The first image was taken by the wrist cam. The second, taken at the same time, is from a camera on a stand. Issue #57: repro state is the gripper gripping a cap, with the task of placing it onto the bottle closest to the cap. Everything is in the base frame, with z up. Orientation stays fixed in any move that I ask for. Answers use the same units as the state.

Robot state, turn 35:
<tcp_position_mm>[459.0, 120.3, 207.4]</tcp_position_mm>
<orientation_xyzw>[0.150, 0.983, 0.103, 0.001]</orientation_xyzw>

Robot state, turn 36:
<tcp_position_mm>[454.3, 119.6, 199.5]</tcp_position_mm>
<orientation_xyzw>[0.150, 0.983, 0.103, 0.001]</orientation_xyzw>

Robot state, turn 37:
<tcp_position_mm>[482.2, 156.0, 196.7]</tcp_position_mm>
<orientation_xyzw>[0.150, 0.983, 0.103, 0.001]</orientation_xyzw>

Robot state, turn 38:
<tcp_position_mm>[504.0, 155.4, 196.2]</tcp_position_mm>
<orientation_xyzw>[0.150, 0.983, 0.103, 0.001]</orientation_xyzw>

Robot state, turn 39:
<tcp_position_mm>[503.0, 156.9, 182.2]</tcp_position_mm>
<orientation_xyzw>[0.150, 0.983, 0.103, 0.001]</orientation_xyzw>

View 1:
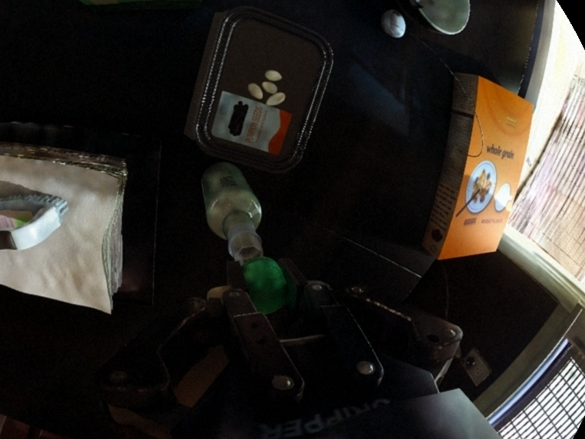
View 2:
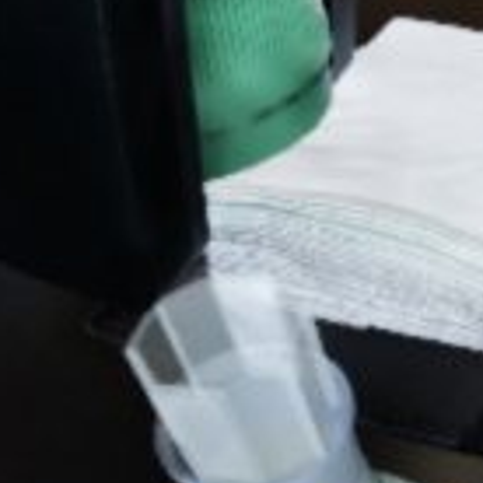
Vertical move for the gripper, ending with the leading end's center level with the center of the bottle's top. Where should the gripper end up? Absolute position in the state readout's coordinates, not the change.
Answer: [503.0, 156.9, 154.9]
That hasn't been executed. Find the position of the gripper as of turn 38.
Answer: [504.0, 155.4, 196.2]
